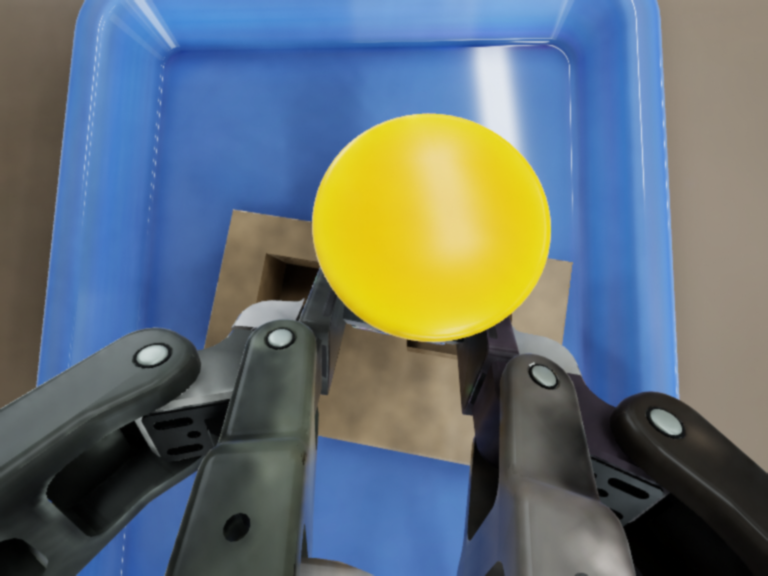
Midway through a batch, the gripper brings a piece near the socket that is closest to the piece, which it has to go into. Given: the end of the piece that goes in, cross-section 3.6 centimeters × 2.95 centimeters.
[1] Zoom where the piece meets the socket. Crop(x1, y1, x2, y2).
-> crop(250, 176, 650, 576)
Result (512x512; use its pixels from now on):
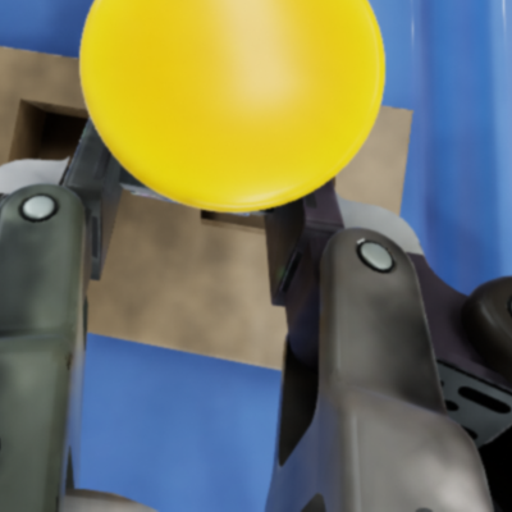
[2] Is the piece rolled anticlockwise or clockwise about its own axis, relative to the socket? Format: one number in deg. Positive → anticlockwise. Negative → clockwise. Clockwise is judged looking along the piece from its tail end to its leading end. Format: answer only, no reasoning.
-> -1
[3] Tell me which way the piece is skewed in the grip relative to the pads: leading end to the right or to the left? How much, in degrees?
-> Right, 1°
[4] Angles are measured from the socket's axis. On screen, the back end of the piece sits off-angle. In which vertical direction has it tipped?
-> Up
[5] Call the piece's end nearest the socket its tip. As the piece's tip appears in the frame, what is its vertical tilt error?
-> Tip tilted down
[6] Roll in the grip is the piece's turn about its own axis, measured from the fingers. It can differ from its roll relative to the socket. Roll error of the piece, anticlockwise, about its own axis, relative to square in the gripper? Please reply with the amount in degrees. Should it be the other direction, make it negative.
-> -3
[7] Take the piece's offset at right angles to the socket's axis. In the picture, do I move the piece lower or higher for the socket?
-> Move it lower in the picture.
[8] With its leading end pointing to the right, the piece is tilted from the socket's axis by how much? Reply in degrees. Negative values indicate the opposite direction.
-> -3
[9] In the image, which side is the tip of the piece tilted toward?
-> Left
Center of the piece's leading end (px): [197, 157]
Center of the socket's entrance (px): [267, 178]
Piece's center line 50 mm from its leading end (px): [213, 111]
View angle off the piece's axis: 10°
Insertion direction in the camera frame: [0.05, 0.09, 0.99]
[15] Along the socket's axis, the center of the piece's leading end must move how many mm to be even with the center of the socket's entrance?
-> Unclear from nearly end-on: about 2 to 17 mm. A look from the side would help.
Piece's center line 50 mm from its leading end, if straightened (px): [197, 139]
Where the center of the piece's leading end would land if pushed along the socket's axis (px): [197, 159]
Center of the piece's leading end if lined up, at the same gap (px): [273, 178]
